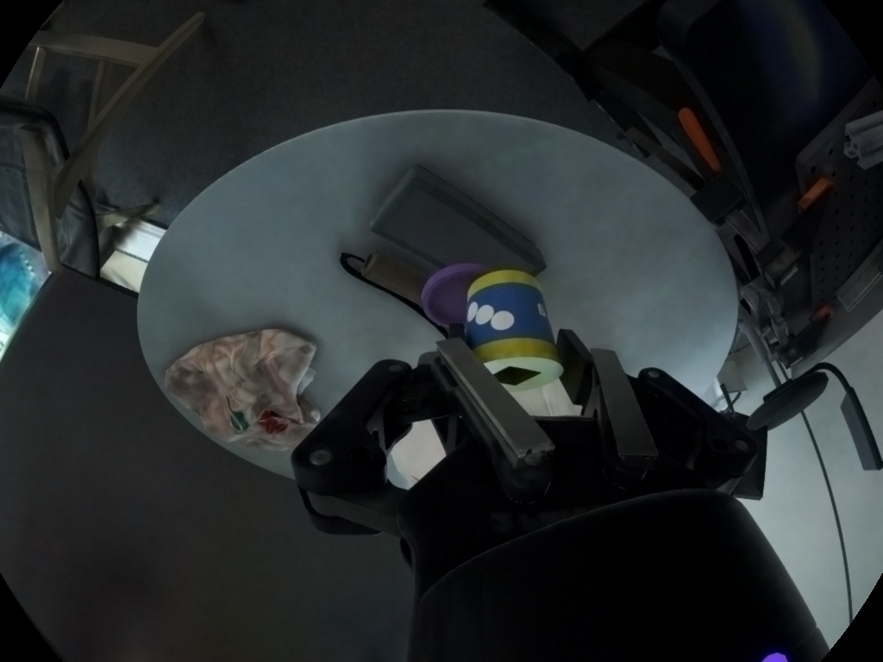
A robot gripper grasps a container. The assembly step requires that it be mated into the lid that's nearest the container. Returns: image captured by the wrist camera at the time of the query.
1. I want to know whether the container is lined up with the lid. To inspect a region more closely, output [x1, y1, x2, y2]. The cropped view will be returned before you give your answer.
[360, 170, 660, 470]
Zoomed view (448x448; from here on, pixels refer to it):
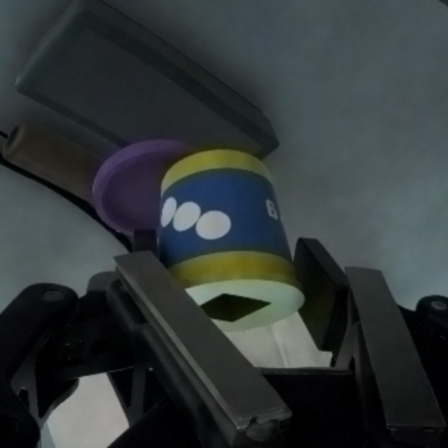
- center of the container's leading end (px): (215, 181)
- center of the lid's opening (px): (157, 198)
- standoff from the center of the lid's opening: 15.6 mm
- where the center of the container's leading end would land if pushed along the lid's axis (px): (208, 152)
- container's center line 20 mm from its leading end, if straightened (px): (224, 223)
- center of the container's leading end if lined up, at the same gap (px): (160, 227)
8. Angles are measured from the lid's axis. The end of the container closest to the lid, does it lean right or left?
It leans right.
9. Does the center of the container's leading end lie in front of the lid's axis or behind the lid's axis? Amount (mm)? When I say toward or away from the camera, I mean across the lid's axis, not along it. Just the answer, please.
19.8 mm in front
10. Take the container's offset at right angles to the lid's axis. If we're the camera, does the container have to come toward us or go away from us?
away from us
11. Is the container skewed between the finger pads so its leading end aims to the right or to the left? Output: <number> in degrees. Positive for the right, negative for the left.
-2.4
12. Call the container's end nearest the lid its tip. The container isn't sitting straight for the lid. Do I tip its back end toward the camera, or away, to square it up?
Toward
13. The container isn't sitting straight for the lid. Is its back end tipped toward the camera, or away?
Away
